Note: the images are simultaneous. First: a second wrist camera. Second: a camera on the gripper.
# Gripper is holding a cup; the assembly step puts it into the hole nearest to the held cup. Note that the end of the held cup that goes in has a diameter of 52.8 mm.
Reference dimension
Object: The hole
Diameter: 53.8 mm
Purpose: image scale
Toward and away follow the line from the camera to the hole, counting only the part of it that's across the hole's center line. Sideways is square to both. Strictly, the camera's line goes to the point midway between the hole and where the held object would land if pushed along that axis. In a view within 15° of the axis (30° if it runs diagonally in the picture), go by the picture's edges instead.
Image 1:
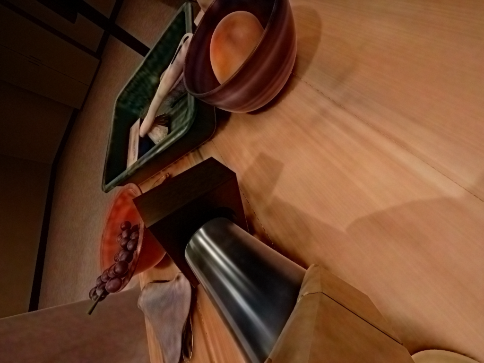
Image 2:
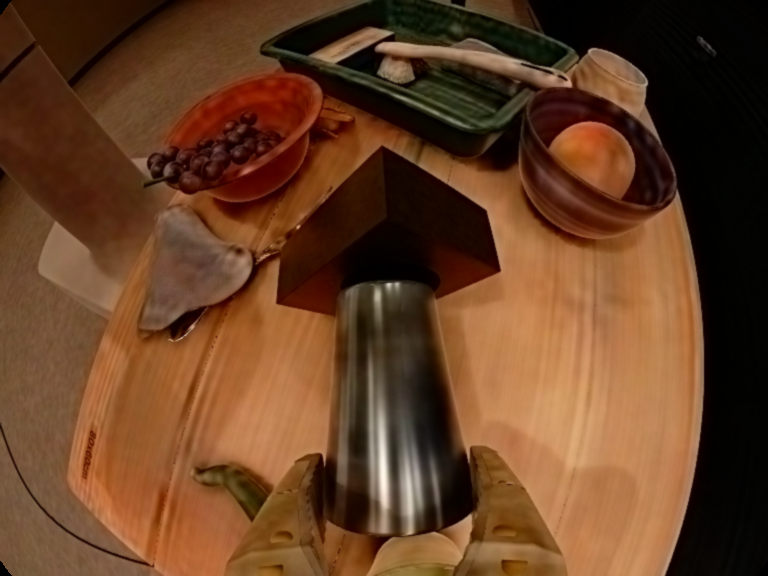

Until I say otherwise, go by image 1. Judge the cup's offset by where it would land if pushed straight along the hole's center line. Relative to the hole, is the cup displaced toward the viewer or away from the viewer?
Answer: Toward the viewer
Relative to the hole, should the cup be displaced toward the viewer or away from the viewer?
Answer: Away from the viewer
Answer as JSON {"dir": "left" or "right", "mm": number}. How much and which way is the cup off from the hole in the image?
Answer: {"dir": "left", "mm": 7.7}
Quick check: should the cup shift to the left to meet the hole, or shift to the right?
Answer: It should shift to the right.
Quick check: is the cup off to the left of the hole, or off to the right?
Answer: It's off to the left.
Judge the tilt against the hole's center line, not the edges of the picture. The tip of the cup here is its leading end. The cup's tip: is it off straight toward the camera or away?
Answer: Toward, by 6°.
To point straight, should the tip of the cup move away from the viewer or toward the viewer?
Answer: away
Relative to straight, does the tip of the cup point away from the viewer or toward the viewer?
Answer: toward
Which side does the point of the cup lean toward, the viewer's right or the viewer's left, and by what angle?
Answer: The viewer's left, 4°
